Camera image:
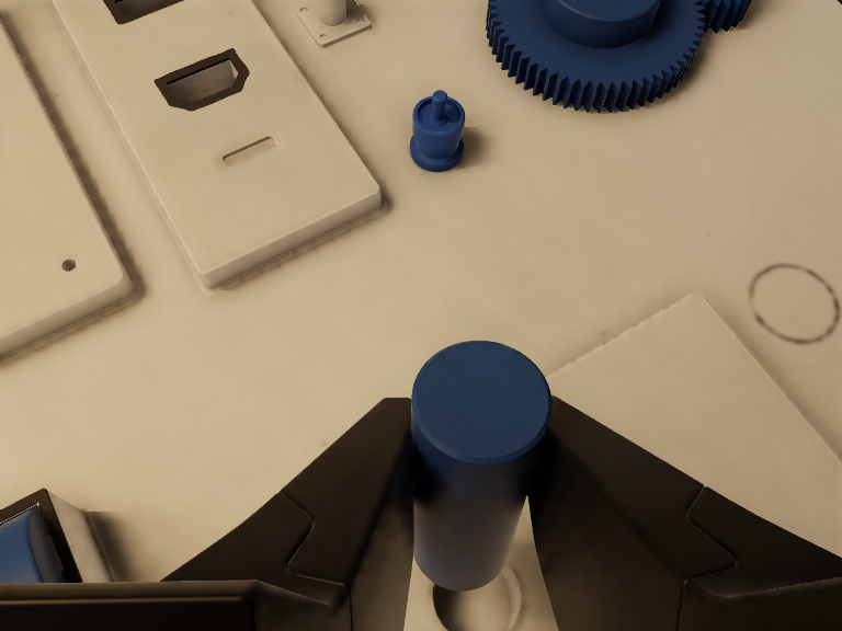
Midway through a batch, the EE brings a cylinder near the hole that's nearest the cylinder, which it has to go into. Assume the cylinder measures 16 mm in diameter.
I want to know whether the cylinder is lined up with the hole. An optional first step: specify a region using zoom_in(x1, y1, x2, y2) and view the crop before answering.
zoom_in(300, 271, 660, 631)
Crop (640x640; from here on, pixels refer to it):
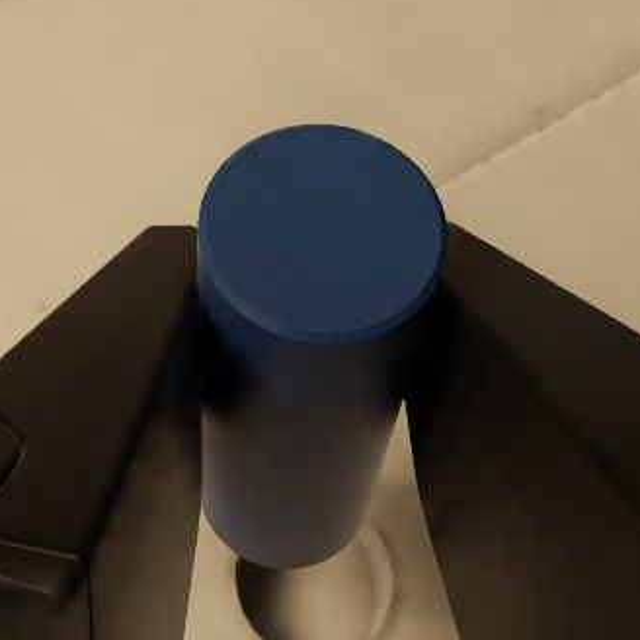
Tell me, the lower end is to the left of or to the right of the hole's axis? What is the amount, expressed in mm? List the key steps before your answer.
Lower end at (284, 482), hole at (313, 577)
Gap along the axis ≈ 28.1 mm
Pushed straight in, it lands at (267, 528)
Its miss has a component of 45.2 px to the left
Scale that way ≈ 9.12 px/mm
Offset = 45.2 / 9.12 = 5.0 mm
Answer: Left, 5.0 mm
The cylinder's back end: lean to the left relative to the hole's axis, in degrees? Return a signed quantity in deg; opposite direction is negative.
1
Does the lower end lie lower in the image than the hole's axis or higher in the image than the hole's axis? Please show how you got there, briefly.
Lower end at (284, 482), hole at (313, 577)
Gap along the axis ≈ 28.1 mm
Pushed straight in, it lands at (267, 528)
Its miss has a component of 48.5 px toward the top of the picture
Scale that way ≈ 9.53 px/mm
Offset = 48.5 / 9.53 = 5.1 mm
Answer: Higher
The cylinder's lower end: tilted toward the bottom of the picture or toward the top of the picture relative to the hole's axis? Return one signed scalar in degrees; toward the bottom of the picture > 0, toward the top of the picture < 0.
9
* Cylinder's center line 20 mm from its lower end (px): (297, 399)
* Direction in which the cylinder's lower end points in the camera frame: [-0.01, 0.57, 0.82]
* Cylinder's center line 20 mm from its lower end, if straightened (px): (300, 436)
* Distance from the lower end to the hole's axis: 7.1 mm
